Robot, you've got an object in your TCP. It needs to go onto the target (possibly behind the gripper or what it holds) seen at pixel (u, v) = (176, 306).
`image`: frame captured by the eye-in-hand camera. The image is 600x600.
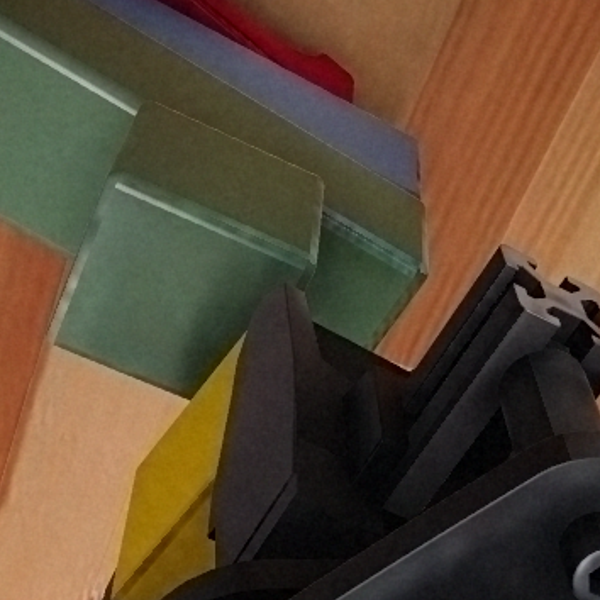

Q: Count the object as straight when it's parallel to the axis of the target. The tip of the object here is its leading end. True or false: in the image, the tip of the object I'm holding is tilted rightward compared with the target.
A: False
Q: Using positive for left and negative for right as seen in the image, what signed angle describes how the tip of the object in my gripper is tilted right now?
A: 3°
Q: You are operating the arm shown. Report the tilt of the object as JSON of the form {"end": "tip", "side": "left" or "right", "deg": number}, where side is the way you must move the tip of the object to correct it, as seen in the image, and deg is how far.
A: {"end": "tip", "side": "right", "deg": 3}
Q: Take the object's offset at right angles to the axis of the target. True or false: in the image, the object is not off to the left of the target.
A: True
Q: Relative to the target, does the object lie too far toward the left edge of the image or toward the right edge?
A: It lies too far toward the right edge.
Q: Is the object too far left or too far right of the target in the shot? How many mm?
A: Right, 18.7 mm
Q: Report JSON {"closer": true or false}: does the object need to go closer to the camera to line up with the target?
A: {"closer": true}
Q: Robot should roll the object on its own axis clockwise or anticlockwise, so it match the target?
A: anticlockwise
